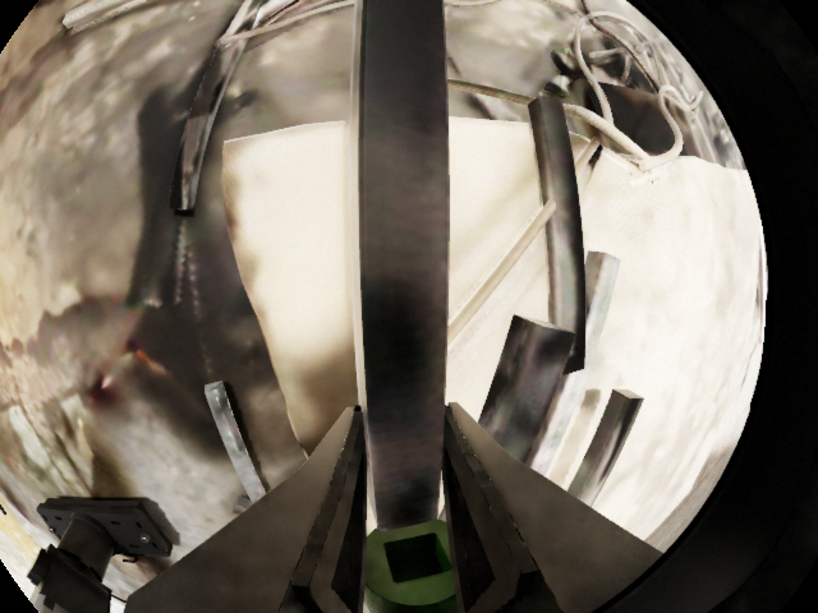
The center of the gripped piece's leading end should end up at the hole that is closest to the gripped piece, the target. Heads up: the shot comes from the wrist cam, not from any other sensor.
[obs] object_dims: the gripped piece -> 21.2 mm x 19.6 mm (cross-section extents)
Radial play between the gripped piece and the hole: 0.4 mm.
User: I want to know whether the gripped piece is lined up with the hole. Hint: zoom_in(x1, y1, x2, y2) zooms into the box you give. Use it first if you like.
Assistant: zoom_in(210, 253, 570, 613)
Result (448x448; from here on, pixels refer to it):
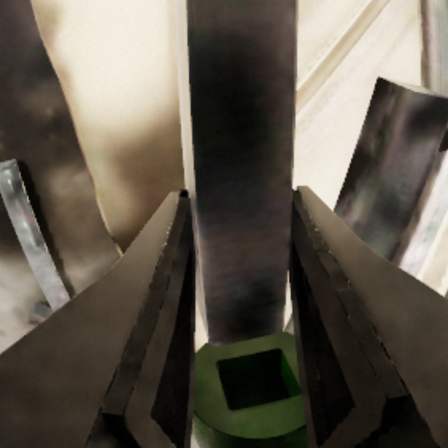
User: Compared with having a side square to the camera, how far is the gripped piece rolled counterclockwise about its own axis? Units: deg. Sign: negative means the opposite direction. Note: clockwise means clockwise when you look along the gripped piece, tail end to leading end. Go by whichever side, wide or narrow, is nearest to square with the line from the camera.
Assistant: 14
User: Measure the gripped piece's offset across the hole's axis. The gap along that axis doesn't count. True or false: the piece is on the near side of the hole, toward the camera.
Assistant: False
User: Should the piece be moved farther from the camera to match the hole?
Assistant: No
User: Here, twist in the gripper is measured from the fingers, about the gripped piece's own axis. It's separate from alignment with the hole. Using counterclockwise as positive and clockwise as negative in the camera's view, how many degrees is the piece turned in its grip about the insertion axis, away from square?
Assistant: +14°
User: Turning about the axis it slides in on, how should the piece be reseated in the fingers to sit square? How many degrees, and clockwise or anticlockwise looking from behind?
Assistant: 14 degrees clockwise
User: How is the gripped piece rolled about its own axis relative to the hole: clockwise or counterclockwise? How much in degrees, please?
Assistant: Counterclockwise, 1°
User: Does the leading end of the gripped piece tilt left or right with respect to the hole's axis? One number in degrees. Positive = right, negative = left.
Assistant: 0
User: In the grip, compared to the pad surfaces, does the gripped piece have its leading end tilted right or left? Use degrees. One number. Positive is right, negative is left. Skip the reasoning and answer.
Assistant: 0
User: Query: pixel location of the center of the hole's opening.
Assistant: [257, 378]
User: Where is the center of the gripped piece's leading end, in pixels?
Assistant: [238, 315]
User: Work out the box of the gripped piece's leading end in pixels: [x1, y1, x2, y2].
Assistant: [196, 286, 285, 347]
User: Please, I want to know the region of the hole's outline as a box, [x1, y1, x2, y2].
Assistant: [214, 347, 303, 411]
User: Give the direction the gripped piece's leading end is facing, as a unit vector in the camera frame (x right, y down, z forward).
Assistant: [0.01, 0.97, 0.24]
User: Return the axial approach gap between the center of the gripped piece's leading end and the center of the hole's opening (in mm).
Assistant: 20.9 mm
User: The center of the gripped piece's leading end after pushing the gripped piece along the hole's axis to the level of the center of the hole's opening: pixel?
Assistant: [240, 356]
